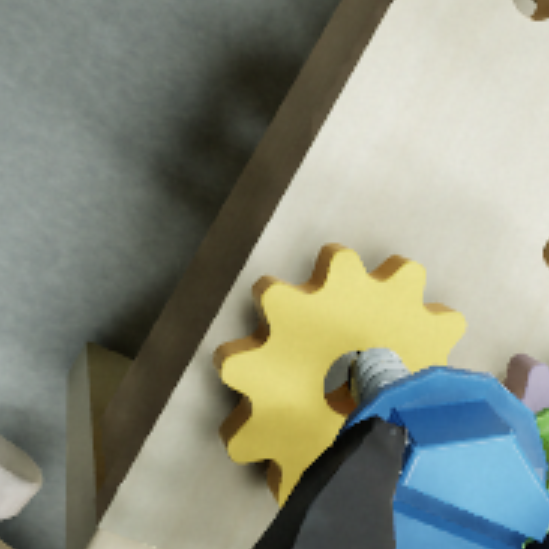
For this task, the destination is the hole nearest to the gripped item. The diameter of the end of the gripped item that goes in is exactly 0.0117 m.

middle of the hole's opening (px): [354, 383]
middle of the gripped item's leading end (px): [373, 373]
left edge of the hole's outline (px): [323, 388]
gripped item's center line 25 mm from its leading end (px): [404, 425]
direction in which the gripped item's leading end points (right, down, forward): [-0.26, -0.08, 0.96]
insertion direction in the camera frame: [-0.41, -0.03, 0.91]
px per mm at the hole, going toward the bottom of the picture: 4.9
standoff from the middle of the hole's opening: 1.6 mm
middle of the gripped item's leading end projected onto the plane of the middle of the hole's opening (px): [370, 371]
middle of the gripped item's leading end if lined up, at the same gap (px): [357, 385]

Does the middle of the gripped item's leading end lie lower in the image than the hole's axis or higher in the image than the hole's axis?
higher

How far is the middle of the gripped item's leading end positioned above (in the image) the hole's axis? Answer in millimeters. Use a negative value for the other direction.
2.1

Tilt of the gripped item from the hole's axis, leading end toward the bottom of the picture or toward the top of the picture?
up

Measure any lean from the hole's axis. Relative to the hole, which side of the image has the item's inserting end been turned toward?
Right

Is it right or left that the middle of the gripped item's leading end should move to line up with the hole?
left
